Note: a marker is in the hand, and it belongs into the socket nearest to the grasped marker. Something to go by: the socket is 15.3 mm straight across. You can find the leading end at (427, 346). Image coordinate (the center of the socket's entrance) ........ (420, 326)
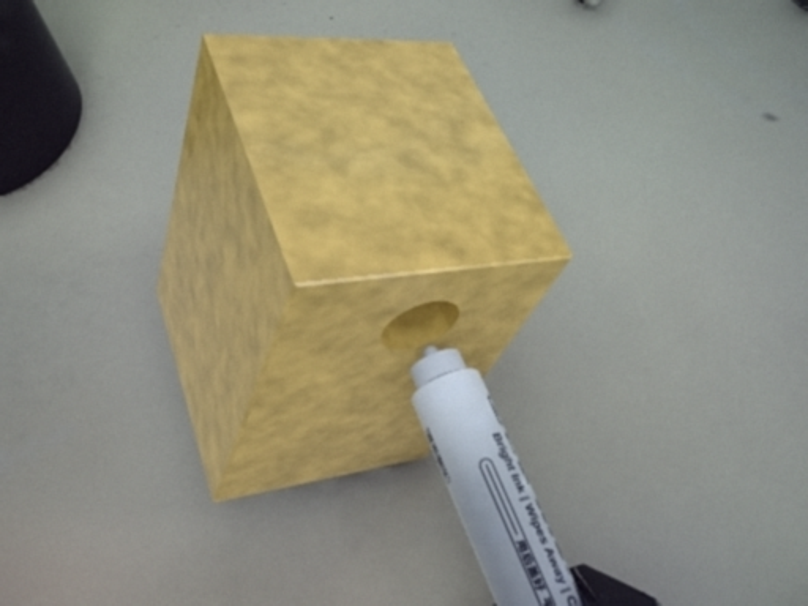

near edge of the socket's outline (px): (412, 307)
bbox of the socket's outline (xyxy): [380, 301, 459, 349]
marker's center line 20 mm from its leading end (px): (470, 444)
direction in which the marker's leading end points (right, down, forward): [-0.37, -0.85, 0.37]
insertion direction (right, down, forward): [-0.35, -0.80, 0.49]
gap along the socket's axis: 0.2 cm
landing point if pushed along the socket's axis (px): (423, 336)
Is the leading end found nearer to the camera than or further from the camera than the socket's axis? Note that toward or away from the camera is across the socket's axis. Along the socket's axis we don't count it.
further
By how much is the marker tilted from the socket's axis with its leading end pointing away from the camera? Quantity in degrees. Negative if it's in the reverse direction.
-7.1
